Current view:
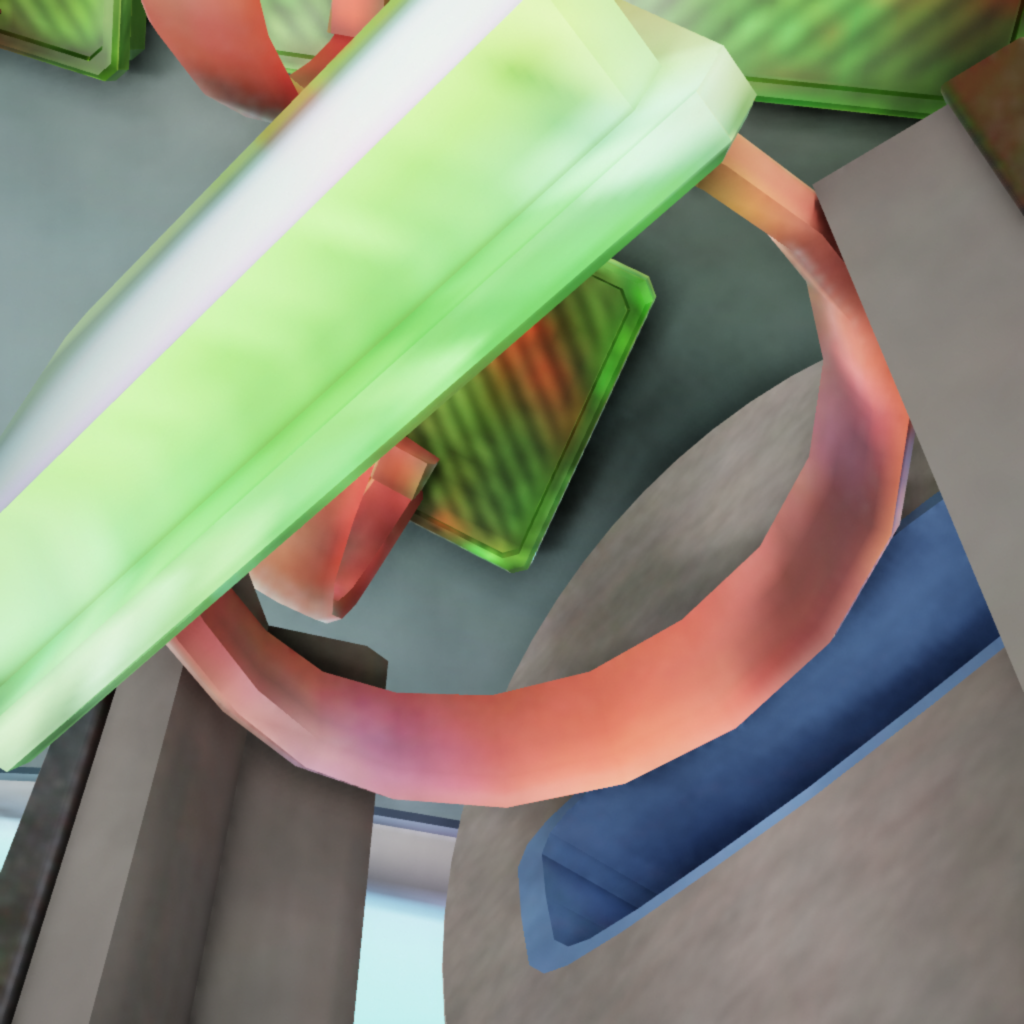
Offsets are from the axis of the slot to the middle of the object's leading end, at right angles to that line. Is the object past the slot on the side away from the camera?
No

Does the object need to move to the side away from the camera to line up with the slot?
Yes

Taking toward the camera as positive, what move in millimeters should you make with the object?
-0.7 mm

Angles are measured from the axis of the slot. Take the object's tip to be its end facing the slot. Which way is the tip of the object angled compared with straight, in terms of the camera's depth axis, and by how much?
Away from the camera, 4.3°

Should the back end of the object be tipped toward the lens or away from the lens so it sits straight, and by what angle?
Away from the lens, 4.3°

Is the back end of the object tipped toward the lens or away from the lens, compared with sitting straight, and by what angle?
Toward the lens, 4.3°

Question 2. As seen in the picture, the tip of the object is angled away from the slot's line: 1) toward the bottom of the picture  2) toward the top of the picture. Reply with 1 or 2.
1

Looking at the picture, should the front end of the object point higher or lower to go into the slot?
higher
